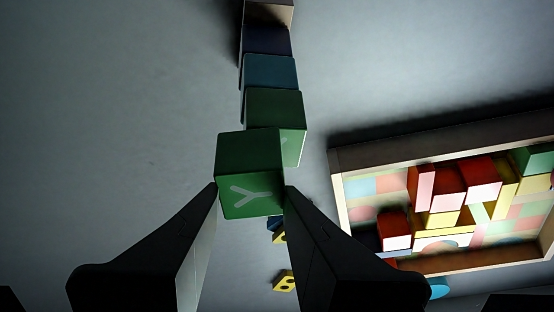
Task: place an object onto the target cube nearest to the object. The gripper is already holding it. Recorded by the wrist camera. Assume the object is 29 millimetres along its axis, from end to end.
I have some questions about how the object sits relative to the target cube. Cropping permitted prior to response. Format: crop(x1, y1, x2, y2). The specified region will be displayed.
crop(150, 50, 370, 270)
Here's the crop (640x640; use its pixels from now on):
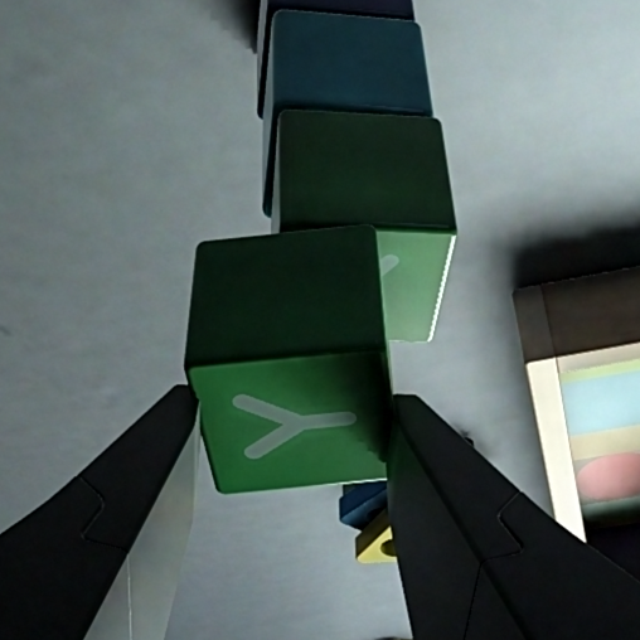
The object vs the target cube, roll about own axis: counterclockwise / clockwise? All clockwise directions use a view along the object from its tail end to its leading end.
counterclockwise
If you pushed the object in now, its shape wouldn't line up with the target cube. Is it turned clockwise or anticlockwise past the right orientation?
It's turned anticlockwise past it.
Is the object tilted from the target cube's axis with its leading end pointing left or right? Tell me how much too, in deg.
right, 0.4 degrees
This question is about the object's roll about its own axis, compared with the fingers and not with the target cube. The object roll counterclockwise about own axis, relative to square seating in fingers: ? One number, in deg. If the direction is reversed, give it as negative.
+10.8
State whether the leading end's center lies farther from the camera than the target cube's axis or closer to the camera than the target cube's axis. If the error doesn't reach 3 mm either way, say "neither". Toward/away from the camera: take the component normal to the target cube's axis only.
neither
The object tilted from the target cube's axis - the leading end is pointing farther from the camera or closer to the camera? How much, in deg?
farther, 7.7 degrees
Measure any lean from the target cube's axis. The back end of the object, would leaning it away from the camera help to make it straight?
Yes
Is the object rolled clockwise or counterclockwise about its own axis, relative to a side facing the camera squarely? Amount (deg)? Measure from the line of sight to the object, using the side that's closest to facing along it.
counterclockwise, 7.4 degrees
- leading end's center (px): [296, 299]
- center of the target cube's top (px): [361, 288]
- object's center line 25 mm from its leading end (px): [296, 405]
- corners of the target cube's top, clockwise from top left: [279, 222], [461, 230], [433, 346], [270, 341]
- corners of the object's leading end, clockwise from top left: [194, 238], [376, 220], [390, 354], [224, 370]
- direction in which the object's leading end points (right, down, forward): [-0.05, -0.65, 0.76]
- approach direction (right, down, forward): [-0.06, -0.74, 0.67]
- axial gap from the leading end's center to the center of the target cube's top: 2.6 mm
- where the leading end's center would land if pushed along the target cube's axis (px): [296, 287]
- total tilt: 7.7 degrees
